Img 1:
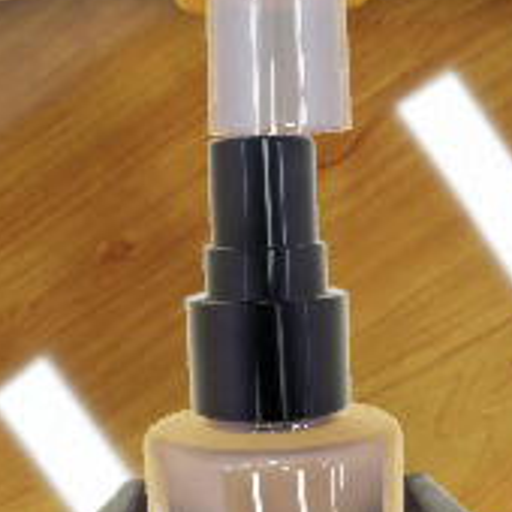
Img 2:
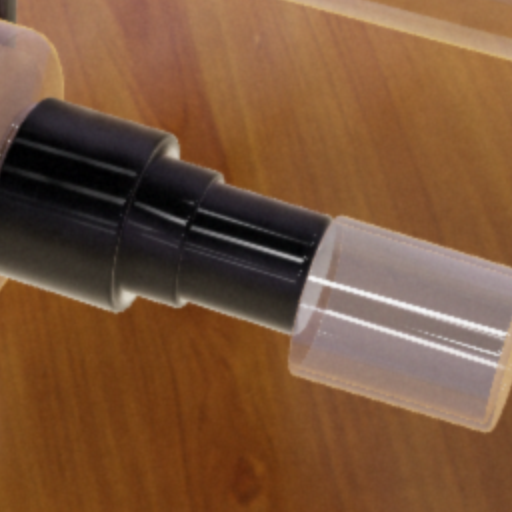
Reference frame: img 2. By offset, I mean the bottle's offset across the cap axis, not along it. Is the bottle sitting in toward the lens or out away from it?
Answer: out

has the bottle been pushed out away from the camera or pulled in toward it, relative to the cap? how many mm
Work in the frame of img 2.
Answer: pushed out away from the camera, 2 mm

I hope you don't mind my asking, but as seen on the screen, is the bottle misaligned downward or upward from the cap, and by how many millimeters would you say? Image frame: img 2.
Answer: Upward, 2 mm
